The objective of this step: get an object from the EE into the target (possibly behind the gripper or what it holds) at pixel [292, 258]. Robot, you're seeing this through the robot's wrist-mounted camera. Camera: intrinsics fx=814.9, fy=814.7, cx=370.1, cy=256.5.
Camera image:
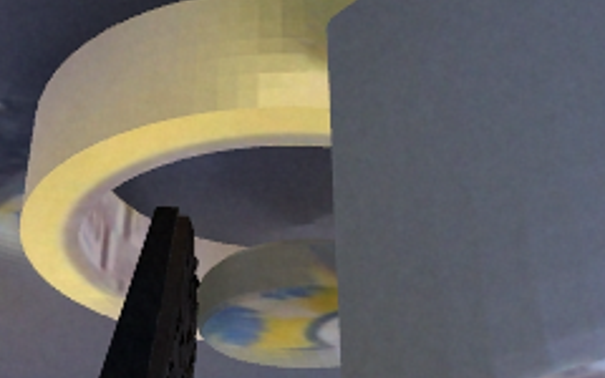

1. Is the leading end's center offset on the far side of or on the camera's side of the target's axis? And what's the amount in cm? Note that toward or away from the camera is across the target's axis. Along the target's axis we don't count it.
Far side, 0.12 cm

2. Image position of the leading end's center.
(312, 282)

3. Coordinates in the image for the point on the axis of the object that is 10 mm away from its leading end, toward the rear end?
(312, 330)

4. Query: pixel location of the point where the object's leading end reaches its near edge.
(312, 234)

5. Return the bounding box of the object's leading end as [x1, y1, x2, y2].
[202, 234, 419, 320]

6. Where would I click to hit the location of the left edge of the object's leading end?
(202, 283)

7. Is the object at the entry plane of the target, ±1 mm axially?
No

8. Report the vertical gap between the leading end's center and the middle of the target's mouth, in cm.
0.49 cm

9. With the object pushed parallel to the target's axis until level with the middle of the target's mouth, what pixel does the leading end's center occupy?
(311, 260)

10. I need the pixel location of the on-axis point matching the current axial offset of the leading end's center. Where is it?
(292, 280)
